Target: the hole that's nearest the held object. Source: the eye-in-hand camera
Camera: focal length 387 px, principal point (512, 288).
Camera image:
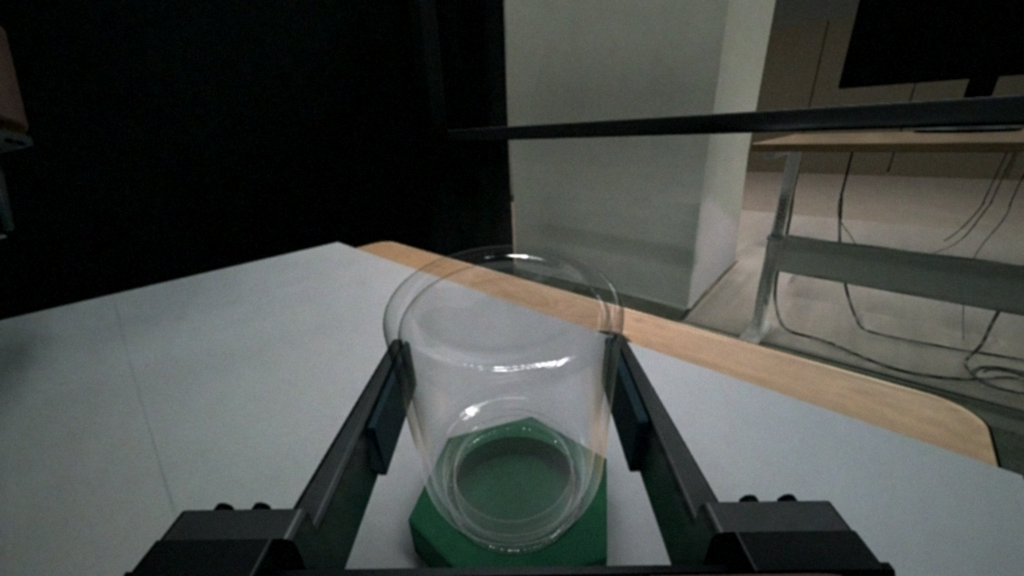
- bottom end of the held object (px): (514, 481)
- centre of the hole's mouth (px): (514, 486)
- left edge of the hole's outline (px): (446, 490)
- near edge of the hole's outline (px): (518, 555)
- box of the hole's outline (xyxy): [446, 436, 583, 555]
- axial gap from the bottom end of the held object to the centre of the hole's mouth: 8.9 mm
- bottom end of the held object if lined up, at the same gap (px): (513, 472)
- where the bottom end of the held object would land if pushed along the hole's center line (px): (515, 495)

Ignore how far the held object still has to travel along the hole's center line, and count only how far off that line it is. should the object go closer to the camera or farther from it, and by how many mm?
farther from the camera, 4.9 mm

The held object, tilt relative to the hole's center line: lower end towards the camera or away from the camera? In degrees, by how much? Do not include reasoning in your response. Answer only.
away, 9 deg

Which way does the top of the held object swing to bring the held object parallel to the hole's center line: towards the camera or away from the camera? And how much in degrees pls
away, 9 deg
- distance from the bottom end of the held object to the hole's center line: 4.9 mm
